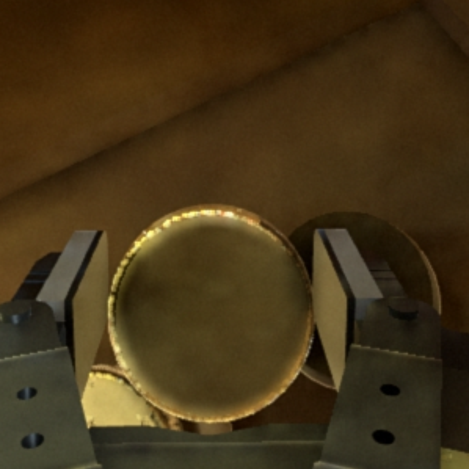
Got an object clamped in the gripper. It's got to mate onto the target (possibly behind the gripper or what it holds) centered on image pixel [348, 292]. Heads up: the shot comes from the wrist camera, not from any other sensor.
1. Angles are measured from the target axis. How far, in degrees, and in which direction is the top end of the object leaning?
12° to the right

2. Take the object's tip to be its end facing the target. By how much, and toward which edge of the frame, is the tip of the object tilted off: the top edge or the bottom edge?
12° toward the top edge

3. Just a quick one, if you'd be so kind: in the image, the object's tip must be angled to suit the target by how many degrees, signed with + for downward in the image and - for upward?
+12°

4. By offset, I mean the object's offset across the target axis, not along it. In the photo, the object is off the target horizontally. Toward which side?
The left side

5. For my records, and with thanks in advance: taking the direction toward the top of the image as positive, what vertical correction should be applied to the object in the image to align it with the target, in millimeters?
+4.0 mm

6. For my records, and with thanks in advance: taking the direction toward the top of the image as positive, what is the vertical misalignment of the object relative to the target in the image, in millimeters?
-4.0 mm

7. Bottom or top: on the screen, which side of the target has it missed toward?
bottom
